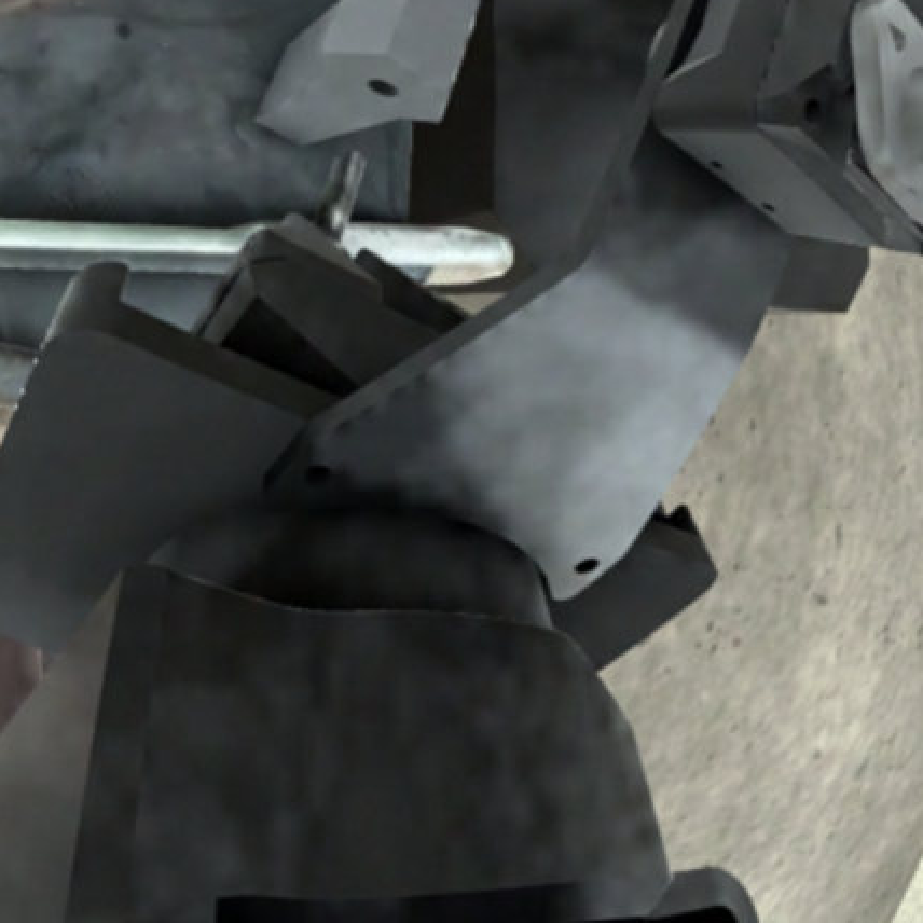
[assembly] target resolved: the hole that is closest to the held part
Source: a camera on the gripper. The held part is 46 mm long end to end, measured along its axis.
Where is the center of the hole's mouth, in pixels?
(382, 88)

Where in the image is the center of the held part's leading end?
(350, 159)

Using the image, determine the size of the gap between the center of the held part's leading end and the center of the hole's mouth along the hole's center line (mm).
18.5

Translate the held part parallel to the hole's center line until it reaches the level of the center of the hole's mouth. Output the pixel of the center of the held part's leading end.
(373, 100)

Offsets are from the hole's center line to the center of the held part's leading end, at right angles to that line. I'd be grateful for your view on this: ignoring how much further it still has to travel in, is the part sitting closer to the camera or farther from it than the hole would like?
farther

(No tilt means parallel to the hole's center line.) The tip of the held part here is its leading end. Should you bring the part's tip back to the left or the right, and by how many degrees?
The right, 3°

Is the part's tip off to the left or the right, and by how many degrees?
The left, 3°

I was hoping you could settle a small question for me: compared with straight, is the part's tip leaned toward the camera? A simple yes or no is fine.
No

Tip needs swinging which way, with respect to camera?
Toward the camera.
